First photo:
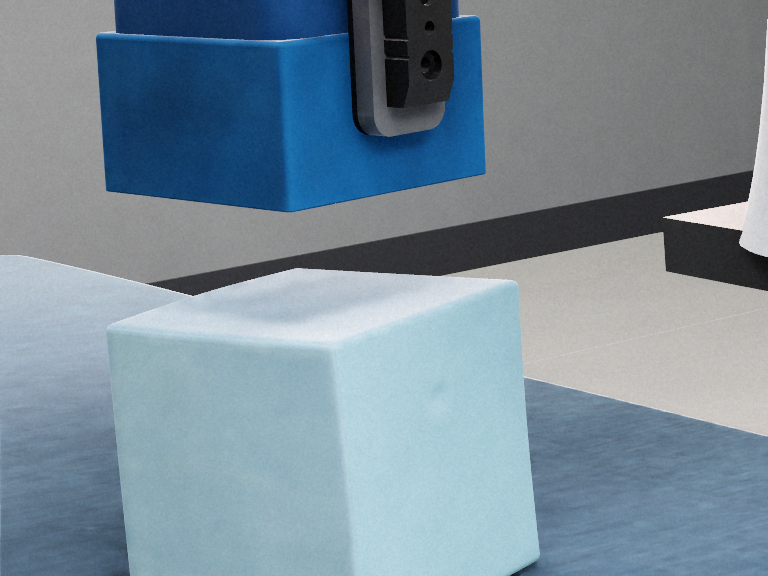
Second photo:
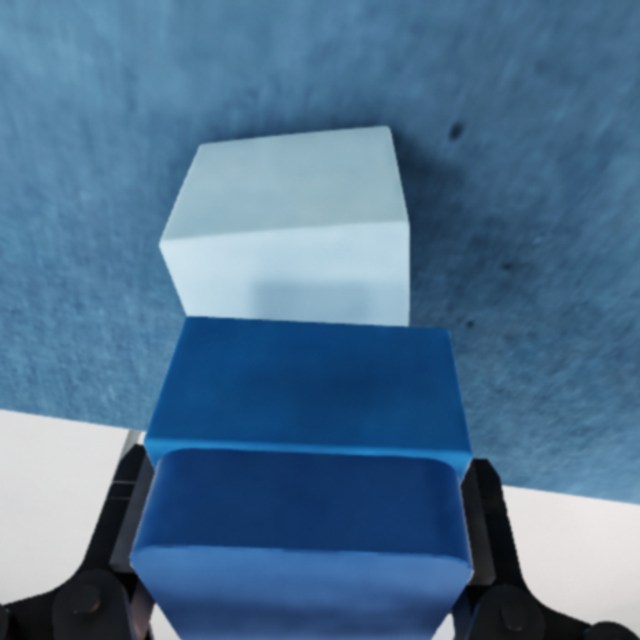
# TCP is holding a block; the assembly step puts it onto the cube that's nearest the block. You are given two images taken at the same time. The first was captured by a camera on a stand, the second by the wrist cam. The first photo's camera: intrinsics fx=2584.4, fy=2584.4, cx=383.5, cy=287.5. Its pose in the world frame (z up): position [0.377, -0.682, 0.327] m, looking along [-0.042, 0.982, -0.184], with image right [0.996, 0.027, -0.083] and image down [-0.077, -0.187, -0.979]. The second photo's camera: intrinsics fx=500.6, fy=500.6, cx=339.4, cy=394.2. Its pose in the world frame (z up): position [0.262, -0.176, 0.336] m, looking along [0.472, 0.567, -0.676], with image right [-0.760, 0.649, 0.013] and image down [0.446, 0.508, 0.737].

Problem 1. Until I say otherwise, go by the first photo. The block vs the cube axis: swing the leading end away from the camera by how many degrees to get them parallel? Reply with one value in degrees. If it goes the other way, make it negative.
0
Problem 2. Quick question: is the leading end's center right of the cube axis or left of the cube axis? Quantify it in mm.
Left, 1.1 mm
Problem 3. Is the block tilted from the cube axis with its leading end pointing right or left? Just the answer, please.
Left
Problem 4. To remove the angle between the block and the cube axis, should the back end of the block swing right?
No
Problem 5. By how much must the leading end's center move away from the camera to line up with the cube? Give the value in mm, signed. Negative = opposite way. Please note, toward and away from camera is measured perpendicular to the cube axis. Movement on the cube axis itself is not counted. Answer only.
-5.5
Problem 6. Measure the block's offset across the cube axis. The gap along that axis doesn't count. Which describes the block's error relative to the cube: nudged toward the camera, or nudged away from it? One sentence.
It's nudged away from the camera.
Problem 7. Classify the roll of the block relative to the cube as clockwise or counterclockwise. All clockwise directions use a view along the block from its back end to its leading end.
Clockwise
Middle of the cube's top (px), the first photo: [311, 298]
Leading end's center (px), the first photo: [295, 182]
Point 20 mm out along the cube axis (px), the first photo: [303, 212]
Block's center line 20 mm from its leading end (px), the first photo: [291, 95]
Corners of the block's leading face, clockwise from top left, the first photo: [102, 191], [301, 156], [489, 173], [289, 213]
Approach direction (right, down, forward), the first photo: [0.08, 0.98, 0.18]
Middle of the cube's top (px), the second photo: [302, 336]
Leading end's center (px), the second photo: [316, 406]
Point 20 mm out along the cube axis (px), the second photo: [299, 383]
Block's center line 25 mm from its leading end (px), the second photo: [311, 484]
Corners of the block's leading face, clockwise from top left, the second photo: [183, 314], [450, 327], [409, 471], [218, 463]
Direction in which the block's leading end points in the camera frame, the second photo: [0.02, -0.75, 0.66]
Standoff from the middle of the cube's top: 26.1 mm
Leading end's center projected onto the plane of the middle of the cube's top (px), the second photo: [317, 344]
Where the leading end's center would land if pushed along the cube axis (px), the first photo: [306, 294]
